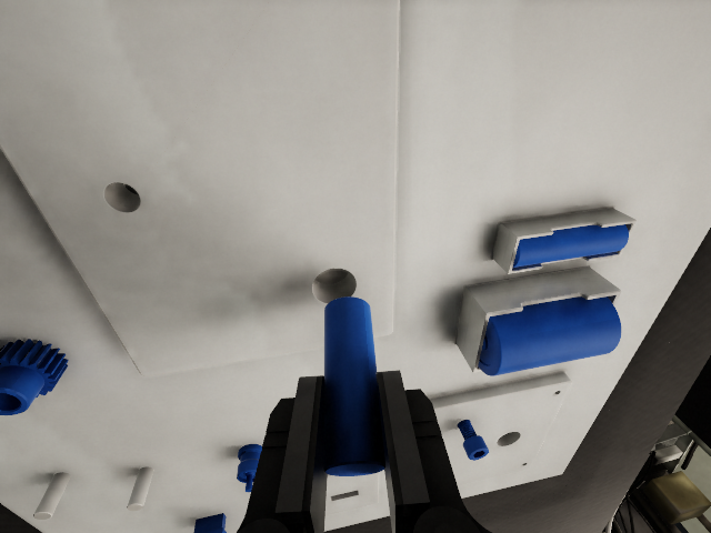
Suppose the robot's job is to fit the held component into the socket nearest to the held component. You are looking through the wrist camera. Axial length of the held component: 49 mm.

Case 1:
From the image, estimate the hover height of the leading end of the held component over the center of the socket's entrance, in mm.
14 mm

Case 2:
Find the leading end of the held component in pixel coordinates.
(347, 309)

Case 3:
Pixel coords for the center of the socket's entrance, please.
(334, 286)

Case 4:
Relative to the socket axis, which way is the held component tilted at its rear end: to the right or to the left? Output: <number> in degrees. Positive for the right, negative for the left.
-9

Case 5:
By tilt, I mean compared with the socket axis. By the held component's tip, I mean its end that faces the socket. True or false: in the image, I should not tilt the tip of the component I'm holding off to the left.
False

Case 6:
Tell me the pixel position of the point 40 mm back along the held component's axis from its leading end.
(353, 431)

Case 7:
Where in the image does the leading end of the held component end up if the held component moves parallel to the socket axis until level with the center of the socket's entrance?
(341, 285)

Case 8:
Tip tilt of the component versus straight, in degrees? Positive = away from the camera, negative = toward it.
-14°

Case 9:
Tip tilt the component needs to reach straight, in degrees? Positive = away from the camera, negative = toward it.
+14°
